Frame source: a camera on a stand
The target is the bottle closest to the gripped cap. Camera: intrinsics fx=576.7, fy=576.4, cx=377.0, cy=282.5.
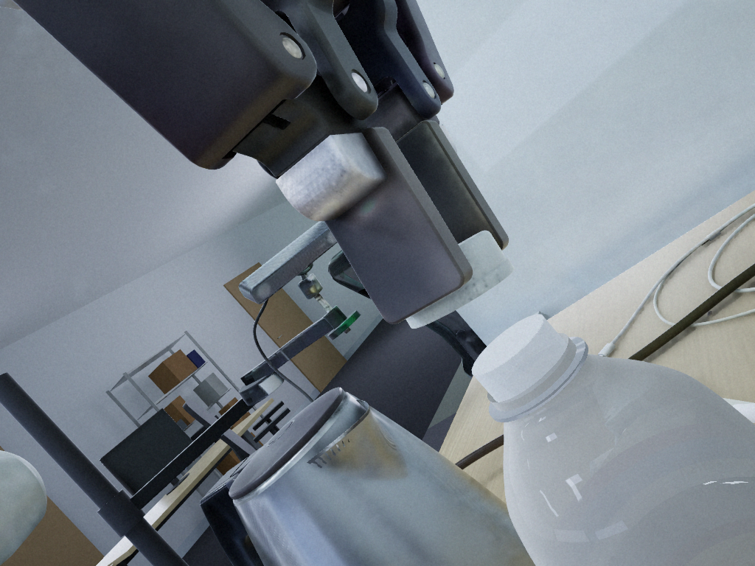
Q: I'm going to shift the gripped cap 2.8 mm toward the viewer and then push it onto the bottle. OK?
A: Not yet. That move goes the wrong way. Tilt the gripped cap's rear end 10° to the left and 3° toward the viewer, pivoting on its bottom. Shift the gripped cap 2.8 mm away from the viewer. Then slide it straight on.
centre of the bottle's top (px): (506, 343)
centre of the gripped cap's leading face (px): (462, 298)
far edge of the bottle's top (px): (498, 335)
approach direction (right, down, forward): [0.66, 0.75, 0.05]
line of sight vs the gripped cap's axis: 84°
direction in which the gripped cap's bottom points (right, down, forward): [0.51, 0.86, 0.01]
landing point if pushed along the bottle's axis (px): (505, 348)
